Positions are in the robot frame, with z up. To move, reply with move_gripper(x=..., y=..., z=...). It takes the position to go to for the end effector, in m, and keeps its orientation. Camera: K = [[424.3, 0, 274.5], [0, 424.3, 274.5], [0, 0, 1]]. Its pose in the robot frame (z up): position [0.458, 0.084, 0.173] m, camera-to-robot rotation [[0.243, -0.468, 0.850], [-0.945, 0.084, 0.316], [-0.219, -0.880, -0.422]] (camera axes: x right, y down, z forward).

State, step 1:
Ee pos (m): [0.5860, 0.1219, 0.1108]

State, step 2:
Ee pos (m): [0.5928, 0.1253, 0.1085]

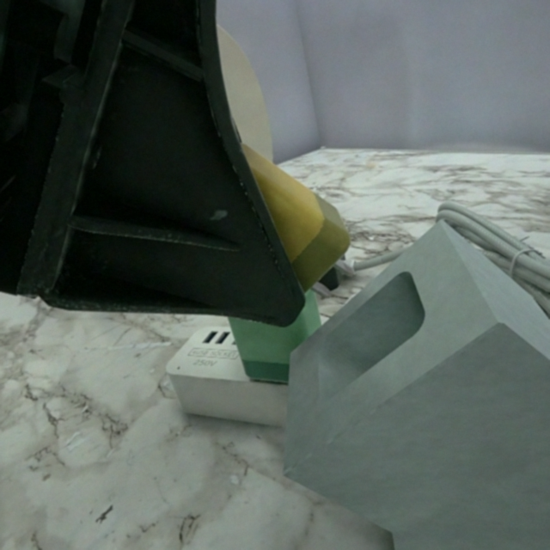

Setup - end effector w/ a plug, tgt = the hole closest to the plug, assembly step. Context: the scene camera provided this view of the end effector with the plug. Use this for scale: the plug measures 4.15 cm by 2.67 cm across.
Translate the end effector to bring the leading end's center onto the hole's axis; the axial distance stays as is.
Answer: move_gripper(x=0.5643, y=0.1181, z=0.1077)
